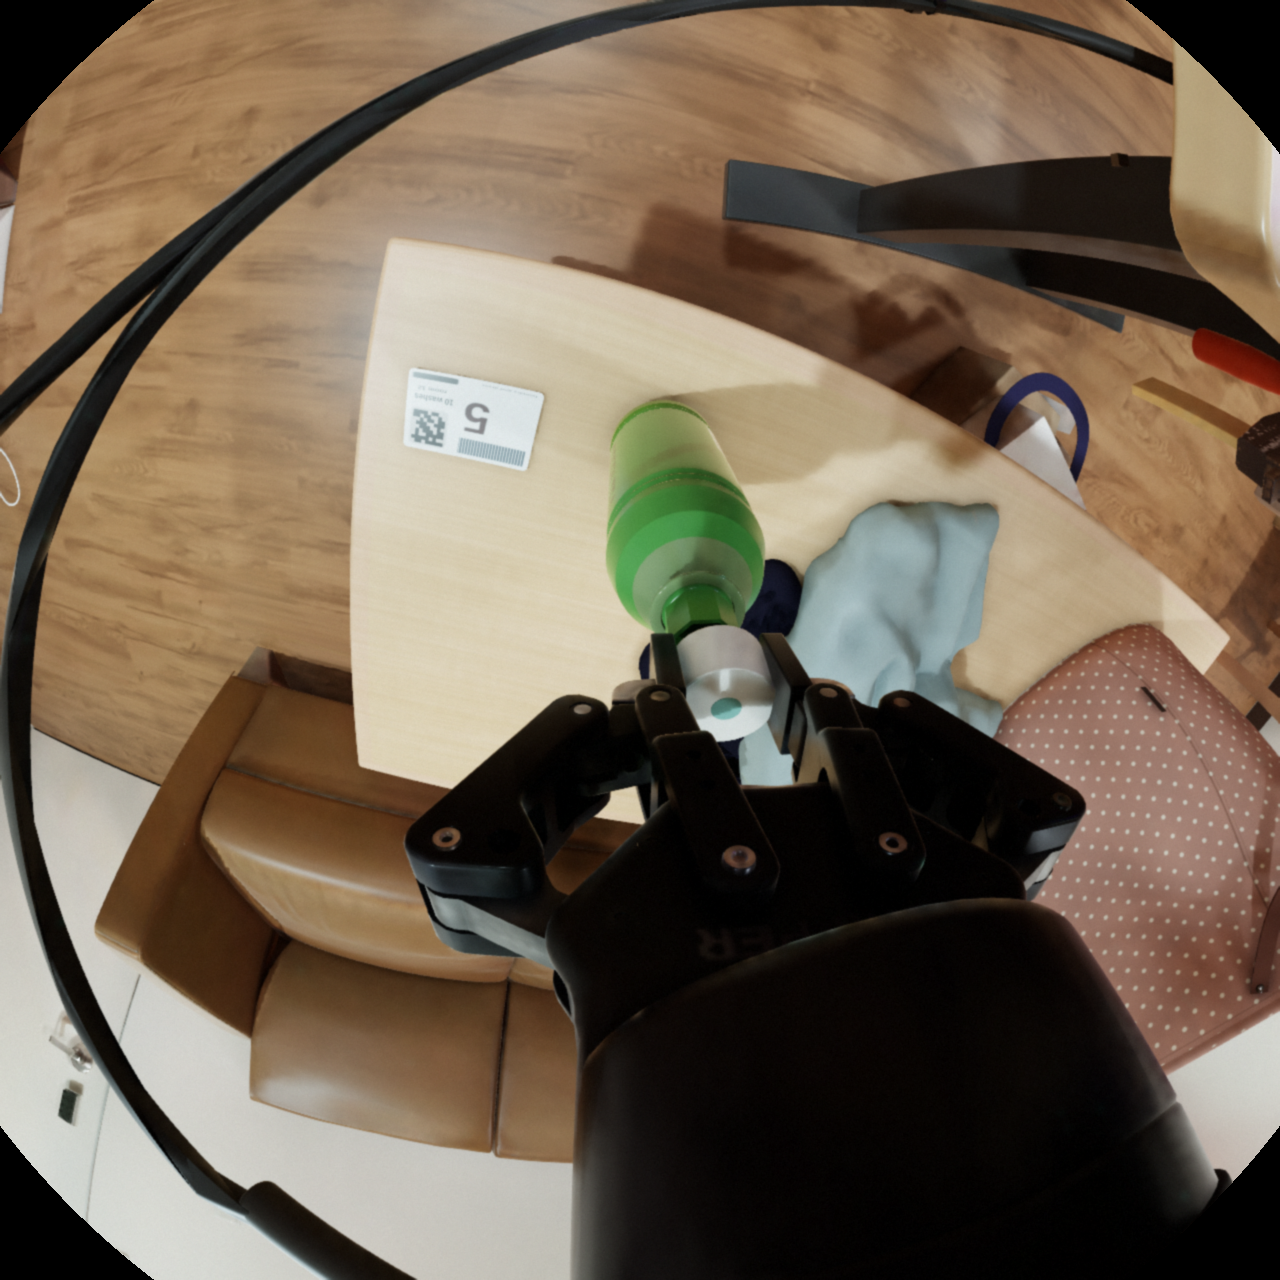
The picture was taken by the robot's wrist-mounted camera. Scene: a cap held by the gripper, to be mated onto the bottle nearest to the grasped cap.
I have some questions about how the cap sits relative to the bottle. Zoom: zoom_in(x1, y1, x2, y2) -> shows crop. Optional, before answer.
zoom_in(630, 570, 790, 730)
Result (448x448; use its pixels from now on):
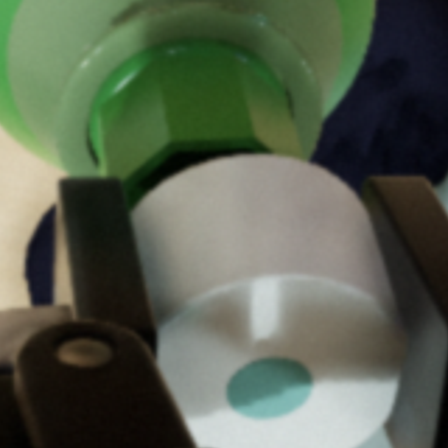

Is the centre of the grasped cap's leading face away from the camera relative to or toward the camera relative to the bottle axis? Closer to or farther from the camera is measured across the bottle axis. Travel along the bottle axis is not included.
away

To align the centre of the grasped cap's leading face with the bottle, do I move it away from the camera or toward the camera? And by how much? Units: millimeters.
toward, 1.6 mm

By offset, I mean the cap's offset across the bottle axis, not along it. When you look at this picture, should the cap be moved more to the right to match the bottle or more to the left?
left

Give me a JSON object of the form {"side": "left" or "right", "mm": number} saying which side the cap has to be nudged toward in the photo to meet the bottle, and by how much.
{"side": "left", "mm": 2.8}

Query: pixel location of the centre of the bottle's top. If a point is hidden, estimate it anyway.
[209, 220]

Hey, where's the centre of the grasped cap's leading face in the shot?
[242, 256]

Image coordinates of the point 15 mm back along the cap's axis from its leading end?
[261, 350]

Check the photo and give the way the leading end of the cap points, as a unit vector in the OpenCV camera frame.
[-0.04, -0.62, 0.78]

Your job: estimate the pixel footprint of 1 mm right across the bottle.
8.7

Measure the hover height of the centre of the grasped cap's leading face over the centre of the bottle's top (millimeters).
5.5 mm

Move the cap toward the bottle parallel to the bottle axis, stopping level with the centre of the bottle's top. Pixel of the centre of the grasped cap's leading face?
[235, 226]

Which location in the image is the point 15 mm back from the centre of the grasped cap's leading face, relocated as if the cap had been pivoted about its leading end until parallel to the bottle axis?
[261, 349]
